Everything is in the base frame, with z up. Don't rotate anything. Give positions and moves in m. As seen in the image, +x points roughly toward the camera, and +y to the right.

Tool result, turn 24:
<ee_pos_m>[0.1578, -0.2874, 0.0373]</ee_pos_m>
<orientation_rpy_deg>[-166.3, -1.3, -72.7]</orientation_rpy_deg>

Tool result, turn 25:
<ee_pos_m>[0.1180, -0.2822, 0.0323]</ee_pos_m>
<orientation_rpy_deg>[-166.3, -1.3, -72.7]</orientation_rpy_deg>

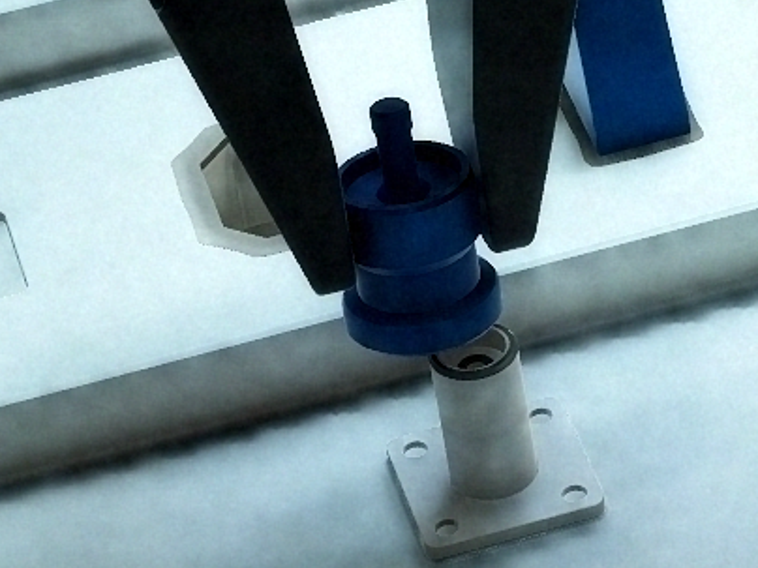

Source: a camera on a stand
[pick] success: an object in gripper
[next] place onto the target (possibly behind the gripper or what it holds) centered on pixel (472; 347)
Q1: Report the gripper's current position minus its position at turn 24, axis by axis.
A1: [-0.0398, 0.0052, -0.0050]
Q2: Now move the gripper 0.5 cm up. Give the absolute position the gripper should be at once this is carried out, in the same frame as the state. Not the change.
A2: [0.1180, -0.2822, 0.0373]
